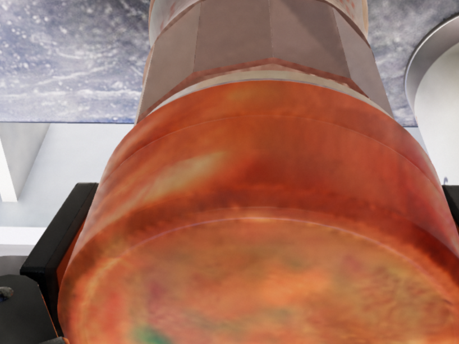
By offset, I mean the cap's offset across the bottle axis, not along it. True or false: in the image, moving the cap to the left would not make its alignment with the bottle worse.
True
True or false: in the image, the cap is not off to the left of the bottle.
True
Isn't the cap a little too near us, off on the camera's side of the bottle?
Yes
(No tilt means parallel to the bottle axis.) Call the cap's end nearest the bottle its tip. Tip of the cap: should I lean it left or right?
Left.
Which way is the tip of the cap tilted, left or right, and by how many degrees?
Right, 2.3 degrees
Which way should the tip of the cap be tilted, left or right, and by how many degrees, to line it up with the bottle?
Left, 2.3 degrees
